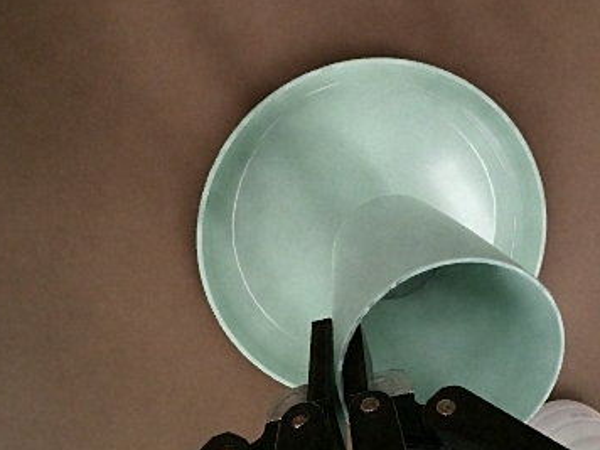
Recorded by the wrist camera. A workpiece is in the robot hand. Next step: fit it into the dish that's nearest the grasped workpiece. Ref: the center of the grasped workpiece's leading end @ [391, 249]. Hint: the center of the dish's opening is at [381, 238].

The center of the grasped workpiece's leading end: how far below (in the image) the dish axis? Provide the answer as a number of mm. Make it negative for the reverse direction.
-1.2

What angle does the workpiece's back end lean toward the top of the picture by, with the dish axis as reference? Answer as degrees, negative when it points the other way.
-7

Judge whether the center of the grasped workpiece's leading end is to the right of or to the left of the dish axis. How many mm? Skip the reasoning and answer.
right, 0.6 mm

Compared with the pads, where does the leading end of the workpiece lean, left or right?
left

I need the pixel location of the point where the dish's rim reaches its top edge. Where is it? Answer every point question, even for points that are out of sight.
[382, 63]

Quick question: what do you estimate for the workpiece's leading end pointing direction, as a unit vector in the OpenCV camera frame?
[-0.18, -0.26, 0.95]

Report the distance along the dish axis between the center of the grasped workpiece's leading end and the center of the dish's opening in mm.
21.3 mm

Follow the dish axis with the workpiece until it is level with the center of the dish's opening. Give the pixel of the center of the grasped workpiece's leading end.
[382, 236]
